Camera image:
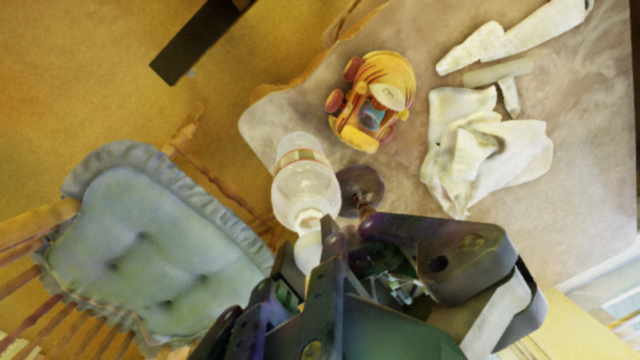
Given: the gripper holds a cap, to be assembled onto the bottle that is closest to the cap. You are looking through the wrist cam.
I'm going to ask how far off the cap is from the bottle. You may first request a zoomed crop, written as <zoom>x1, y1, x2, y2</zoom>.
<zoom>270, 180, 370, 280</zoom>
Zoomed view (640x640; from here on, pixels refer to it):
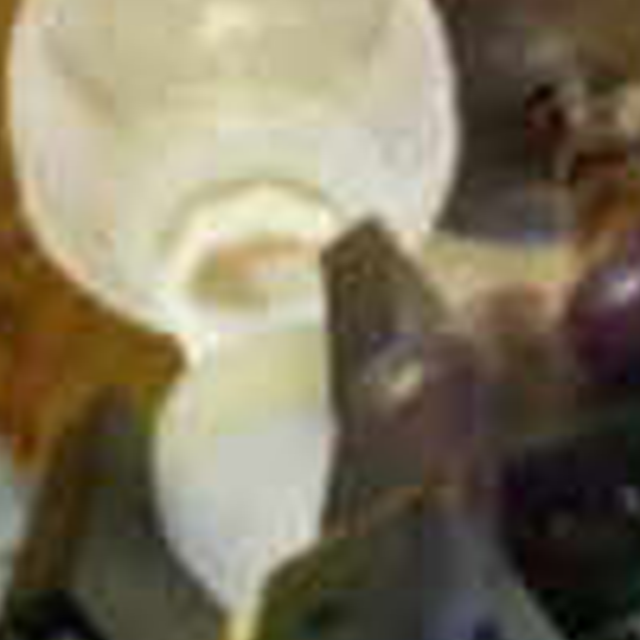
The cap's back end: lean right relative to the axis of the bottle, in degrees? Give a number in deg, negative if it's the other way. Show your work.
Leading end at x=296, y=441
10 mm back along its center line: x=309, y=510
If it were straight, that would be at x=308, y=511
The difference has a component of 1.3 px right
At about 10.84 px/mm, that's 1.3 / 10.84 = 0.1 mm
Its back end leans asin(0.1 / 10) = 1° that way, so its leading end points left
=> 1
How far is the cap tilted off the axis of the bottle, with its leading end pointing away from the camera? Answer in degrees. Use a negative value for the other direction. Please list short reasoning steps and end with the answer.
If it were straight, the cap would be seen about 39° from end-on
It's seen about 39° from end-on
Its back end leans 39 - 39 = 0°
=> 0
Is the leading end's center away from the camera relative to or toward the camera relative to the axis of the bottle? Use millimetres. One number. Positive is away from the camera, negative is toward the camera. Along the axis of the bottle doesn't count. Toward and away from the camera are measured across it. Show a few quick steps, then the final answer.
Leading end at x=296, y=441, bottle at x=263, y=303
Gap along the axis ≈ 29.6 mm
Pushed straight on, it lands at x=268, y=275
Its miss has a component of 26.4 px toward the camera
Scale that way ≈ 7.33 px/mm
Offset = 26.4 / 7.33 = 3.6 mm
=> -3.6
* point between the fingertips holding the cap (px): x=274, y=392
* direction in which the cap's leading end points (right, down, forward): [-0.13, -0.39, 0.91]
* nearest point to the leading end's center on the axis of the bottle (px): x=290, y=472
